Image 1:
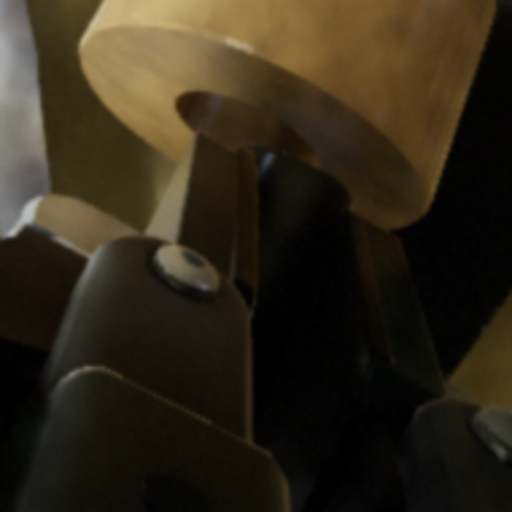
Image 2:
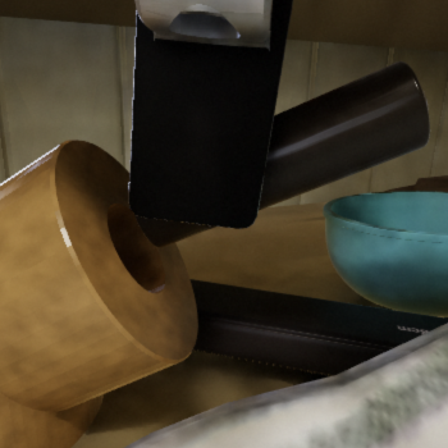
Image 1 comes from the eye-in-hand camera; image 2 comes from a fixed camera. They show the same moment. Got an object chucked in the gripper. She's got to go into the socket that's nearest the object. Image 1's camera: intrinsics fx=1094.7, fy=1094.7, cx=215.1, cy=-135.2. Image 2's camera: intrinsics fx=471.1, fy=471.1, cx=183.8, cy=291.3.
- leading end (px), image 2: [142, 215]
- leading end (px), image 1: [297, 166]
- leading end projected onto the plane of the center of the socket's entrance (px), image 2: [134, 219]
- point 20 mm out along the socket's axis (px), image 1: [170, 299]
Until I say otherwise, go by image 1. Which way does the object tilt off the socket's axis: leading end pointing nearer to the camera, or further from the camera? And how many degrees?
nearer, 7°
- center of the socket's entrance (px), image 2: [138, 248]
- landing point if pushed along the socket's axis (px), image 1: [304, 152]
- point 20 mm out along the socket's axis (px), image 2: [235, 196]
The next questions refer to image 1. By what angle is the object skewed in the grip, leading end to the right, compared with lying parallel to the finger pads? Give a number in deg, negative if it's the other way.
0
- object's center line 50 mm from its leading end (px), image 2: [416, 102]
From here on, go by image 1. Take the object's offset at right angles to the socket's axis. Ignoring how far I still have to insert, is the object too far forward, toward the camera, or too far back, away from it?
It's too far forward.
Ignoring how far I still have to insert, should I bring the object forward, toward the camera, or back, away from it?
I should bring it back.
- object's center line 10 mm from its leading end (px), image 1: [262, 252]
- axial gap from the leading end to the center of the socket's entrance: 1.9 mm
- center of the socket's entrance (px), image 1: [245, 135]
